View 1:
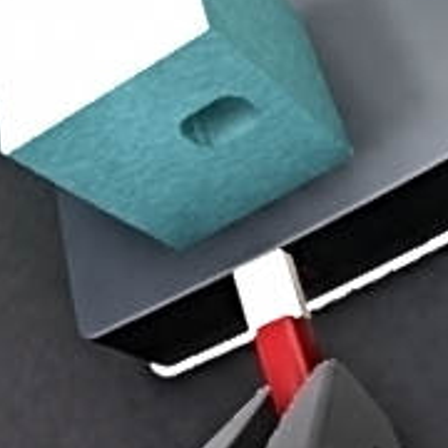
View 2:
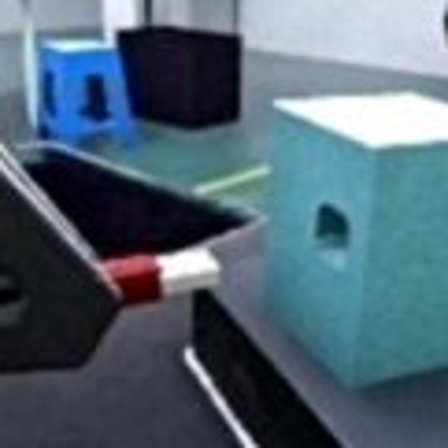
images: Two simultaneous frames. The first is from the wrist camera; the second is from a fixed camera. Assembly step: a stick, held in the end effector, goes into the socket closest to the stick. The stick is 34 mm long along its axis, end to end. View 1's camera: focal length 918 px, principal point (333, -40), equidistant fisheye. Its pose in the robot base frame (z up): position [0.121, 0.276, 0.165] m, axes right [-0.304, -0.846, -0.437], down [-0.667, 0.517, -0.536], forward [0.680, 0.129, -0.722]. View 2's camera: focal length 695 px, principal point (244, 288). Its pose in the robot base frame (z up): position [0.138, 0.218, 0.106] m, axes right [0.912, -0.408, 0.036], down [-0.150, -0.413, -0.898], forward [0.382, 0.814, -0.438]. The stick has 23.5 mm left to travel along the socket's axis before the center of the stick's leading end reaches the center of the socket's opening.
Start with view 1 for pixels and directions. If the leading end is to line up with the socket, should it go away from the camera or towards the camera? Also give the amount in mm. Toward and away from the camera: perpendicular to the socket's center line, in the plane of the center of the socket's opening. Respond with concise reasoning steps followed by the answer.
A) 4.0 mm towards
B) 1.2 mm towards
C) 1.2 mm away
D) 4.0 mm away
View 1: leading end at (262, 262), socket at (220, 122)
View 2: leading end at (212, 267), socket at (331, 235)
Let g be the gap along the axis, d the offset away from view 1's camera, and s the offset to the right in view 1
s ≈ -0.1 mm
In view 1 it looks 21.3 mm out along the axis: 0.81 g + 0.58 d = 21.3
In view 2 it looks 2.6 mm across the axis (down is positive): 0.67 d + 0.74 s = 2.6
Solving: g = 23.4 mm, d = 4.0 mm
Final answer: A
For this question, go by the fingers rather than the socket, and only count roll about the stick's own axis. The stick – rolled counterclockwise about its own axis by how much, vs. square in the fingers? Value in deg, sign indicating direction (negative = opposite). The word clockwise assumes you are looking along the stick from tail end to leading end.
0
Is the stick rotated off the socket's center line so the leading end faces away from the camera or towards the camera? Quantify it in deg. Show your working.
If it were straight, the stick would be seen about 63° from end-on
It's seen about 67° from end-on
Its tail end leans 67 - 63 = 4° away from the camera, so its leading end points towards the camera
Final answer: 4° towards
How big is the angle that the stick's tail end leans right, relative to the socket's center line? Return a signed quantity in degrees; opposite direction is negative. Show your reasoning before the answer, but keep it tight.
Leading end at (262, 262)
10 mm back along its center line: (281, 324)
If it were straight, that would be at (281, 323)
The difference has a component of 0.9 px left
At about 7.17 px/mm, that's 0.9 / 7.17 = 0.1 mm
Its tail end leans asin(0.1 / 10) = 1° that way, so its leading end points right
Final answer: -1
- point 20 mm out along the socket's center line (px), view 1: (253, 230)
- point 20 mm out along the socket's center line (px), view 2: (234, 249)
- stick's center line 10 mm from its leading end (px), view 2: (158, 276)
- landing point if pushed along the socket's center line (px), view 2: (325, 250)
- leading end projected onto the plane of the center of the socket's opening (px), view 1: (224, 136)
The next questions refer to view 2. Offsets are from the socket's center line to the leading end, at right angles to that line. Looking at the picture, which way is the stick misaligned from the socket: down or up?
Down
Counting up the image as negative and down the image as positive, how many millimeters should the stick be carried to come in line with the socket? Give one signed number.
-2.6 mm
